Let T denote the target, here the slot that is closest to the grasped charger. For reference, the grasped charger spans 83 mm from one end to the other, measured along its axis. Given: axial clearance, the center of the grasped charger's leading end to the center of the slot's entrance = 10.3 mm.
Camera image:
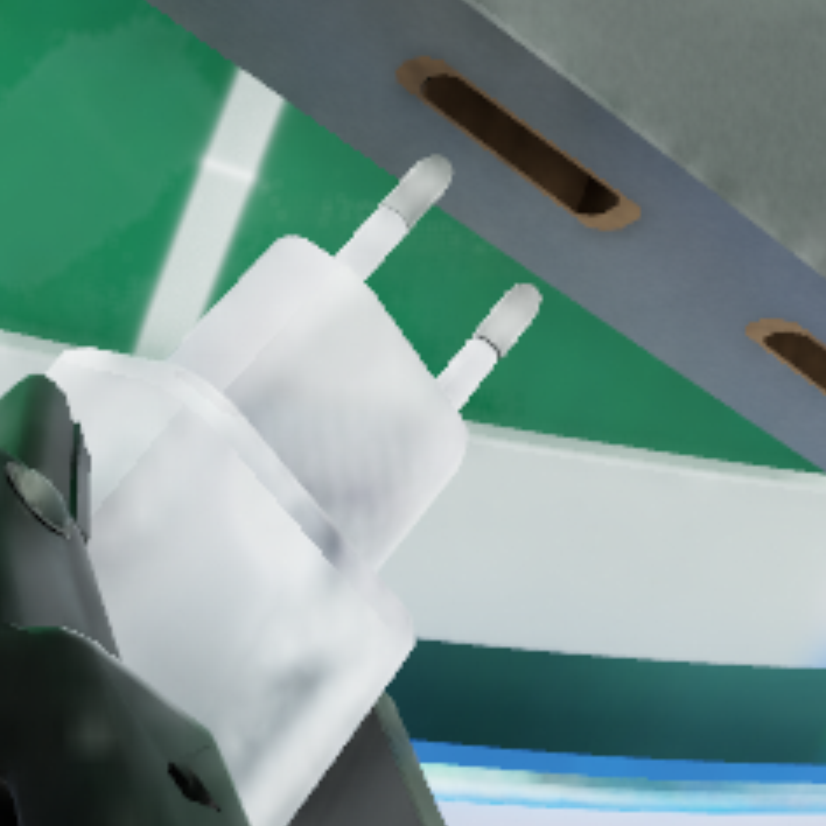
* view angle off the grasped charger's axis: 61 deg
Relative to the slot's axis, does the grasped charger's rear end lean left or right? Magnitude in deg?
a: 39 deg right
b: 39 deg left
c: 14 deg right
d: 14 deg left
d
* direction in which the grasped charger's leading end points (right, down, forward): [0.57, -0.62, 0.53]
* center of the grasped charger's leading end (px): (489, 226)
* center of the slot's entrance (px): (521, 147)
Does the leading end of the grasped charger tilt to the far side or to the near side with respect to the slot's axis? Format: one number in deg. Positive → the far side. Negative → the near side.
5
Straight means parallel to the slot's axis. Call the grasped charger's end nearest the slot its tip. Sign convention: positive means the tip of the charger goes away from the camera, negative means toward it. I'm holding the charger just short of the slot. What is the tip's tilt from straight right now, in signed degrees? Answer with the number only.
5
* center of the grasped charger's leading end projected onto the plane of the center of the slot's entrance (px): (524, 149)
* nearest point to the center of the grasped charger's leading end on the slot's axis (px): (486, 224)
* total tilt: 15 deg
